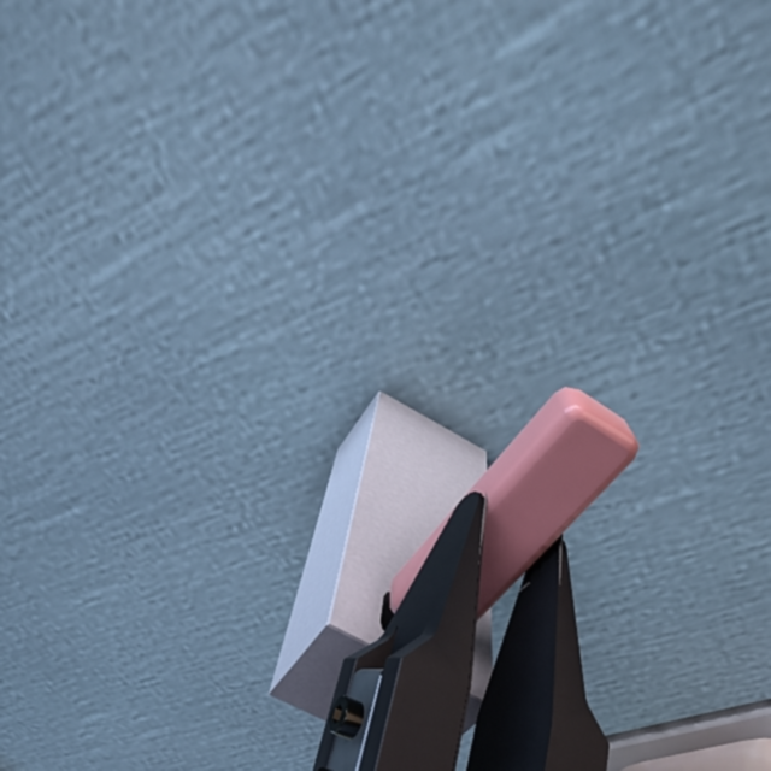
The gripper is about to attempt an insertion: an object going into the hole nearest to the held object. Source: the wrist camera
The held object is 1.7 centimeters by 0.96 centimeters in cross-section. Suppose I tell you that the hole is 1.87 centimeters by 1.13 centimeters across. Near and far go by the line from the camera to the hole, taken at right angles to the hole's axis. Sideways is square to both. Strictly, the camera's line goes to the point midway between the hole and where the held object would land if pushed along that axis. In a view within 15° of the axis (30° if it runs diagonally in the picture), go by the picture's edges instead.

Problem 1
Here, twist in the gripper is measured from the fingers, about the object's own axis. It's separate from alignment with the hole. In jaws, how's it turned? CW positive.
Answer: +5°
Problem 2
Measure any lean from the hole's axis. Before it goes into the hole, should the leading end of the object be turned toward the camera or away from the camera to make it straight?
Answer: away
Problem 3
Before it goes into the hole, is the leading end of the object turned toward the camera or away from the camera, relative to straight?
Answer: toward
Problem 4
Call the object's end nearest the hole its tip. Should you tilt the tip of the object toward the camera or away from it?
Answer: away
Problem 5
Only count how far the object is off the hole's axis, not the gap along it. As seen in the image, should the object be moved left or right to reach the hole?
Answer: Right
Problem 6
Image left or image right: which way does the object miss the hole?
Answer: Image left
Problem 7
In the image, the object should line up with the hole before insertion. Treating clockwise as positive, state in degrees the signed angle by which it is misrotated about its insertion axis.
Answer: -2°
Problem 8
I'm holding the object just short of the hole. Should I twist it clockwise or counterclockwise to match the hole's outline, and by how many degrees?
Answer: Clockwise, 2 degrees.
